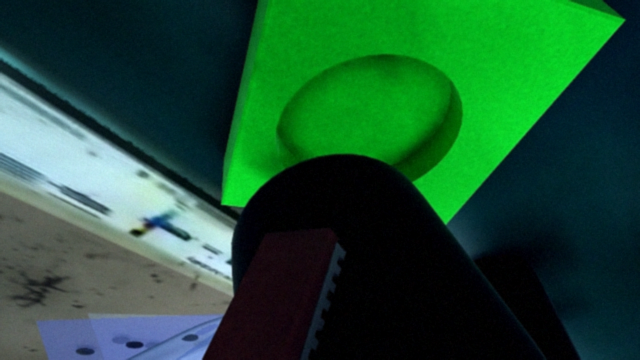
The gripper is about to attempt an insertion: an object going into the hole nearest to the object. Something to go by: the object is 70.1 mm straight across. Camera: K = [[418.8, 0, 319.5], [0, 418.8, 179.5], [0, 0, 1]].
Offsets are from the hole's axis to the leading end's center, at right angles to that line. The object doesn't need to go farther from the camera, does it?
No, it doesn't.
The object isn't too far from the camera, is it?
Yes, it is.
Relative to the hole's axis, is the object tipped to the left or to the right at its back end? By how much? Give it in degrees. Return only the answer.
right, 10°
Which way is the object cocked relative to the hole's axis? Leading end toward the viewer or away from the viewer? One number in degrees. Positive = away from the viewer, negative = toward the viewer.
13
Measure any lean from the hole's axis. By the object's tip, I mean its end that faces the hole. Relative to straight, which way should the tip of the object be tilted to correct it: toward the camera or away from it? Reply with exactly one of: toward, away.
toward
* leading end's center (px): (328, 232)
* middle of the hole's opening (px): (369, 137)
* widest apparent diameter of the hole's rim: 191 px
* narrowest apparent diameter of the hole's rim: 137 px
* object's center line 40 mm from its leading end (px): (362, 322)
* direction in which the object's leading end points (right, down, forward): [-0.23, -0.53, 0.81]
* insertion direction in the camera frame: [-0.11, -0.74, 0.66]
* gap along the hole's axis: 30 mm
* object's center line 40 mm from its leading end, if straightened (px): (344, 342)
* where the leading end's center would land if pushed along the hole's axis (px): (319, 172)
